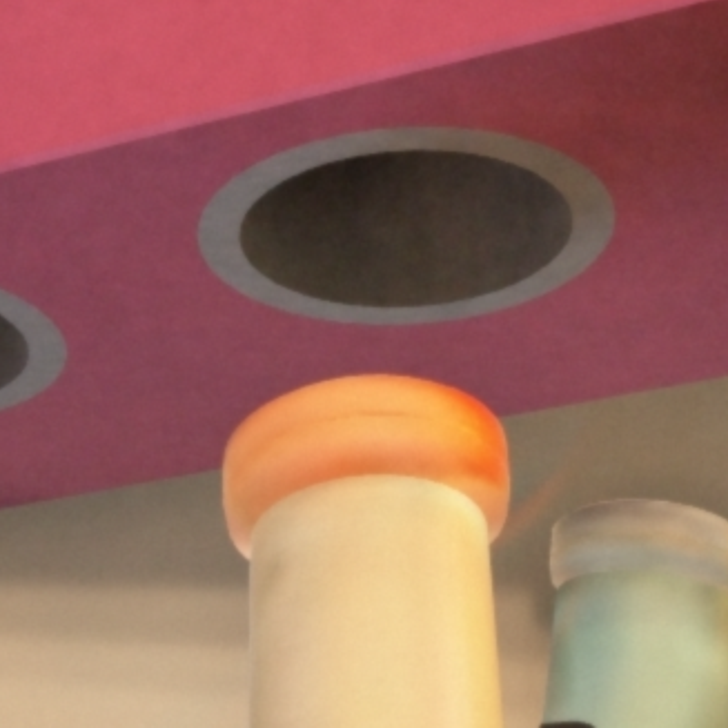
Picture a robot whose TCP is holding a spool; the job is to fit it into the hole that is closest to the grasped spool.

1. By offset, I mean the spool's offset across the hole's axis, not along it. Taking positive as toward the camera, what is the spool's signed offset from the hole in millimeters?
+6 mm

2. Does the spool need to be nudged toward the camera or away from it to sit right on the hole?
Away from it

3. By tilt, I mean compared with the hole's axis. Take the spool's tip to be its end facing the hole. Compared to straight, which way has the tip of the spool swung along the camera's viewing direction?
Away from the camera

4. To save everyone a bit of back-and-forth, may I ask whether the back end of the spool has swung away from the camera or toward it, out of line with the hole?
Toward

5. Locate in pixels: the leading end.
(364, 446)

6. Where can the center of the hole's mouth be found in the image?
(405, 234)

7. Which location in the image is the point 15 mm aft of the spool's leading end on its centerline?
(372, 658)

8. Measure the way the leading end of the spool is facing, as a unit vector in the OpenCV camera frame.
[-0.03, -0.72, 0.69]

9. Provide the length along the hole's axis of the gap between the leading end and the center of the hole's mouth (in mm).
19 mm

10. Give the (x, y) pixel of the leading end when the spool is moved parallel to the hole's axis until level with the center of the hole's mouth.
(357, 193)

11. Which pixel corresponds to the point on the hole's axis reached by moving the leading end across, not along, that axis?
(416, 479)

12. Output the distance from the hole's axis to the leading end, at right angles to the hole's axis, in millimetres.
7 mm
